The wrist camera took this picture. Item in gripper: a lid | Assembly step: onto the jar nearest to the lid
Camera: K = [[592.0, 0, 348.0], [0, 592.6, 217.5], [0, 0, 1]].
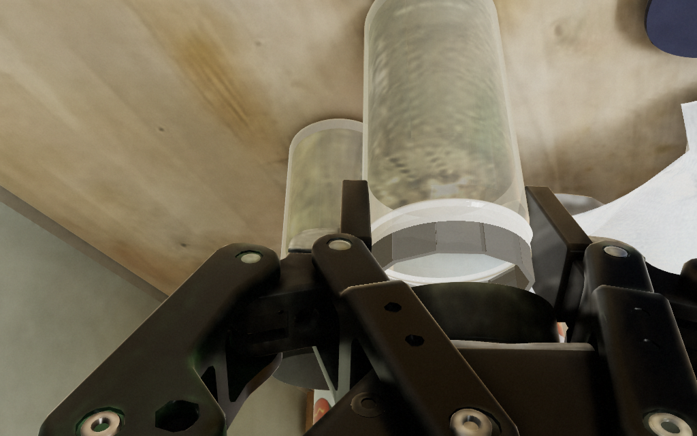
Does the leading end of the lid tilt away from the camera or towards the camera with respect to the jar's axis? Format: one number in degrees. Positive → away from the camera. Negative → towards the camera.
-0.4

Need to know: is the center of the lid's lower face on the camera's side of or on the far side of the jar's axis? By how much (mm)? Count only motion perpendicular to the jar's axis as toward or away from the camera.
1.8 mm to the camera's side

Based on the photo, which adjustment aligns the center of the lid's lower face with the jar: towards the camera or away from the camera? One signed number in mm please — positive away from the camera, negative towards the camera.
1.8

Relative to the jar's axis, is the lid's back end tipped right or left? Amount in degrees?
0.5 degrees left
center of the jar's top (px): (447, 289)
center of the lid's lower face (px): (452, 322)
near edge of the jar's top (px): (444, 251)
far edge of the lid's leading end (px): (454, 354)
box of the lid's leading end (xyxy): [353, 281, 555, 354]
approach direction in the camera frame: [0.01, -0.85, 0.52]
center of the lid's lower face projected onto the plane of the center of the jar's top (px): (448, 286)
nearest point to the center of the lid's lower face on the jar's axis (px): (451, 325)
